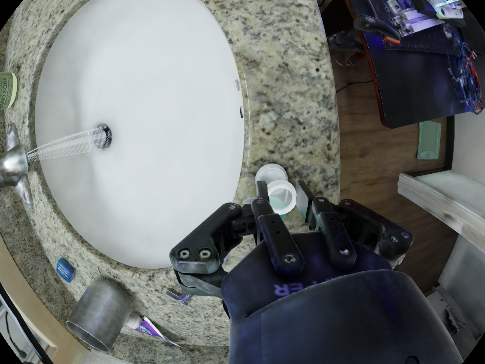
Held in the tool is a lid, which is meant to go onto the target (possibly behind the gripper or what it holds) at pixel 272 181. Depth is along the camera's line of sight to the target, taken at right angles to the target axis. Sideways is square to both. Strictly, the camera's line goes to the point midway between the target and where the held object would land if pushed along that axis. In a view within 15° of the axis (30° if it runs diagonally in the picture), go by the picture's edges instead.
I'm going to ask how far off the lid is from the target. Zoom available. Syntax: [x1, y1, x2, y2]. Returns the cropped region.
[220, 120, 320, 220]
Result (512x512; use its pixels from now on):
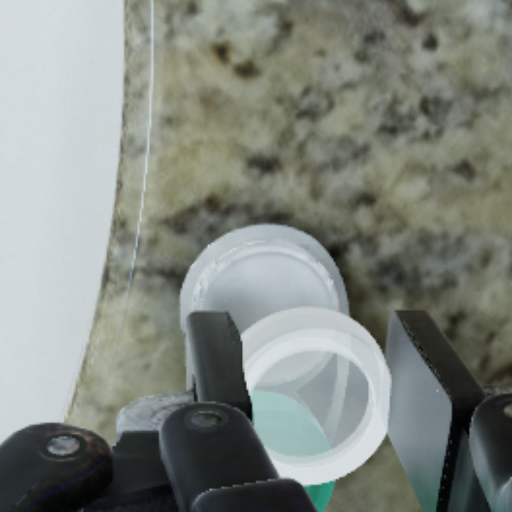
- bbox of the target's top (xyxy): [193, 245, 339, 386]

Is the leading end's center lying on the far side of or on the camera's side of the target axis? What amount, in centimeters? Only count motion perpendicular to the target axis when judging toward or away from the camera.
1.32 cm to the far side

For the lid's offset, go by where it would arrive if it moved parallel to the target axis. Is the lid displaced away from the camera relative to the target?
Yes
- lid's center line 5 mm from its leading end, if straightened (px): (307, 401)
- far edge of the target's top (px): (295, 380)
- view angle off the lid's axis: 25°
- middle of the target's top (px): (267, 317)
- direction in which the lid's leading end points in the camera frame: [0.00, -0.32, 0.95]
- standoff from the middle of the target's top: 0.65 cm
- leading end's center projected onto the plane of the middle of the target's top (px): (296, 377)
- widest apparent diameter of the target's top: 148 px
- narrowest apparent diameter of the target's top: 139 px
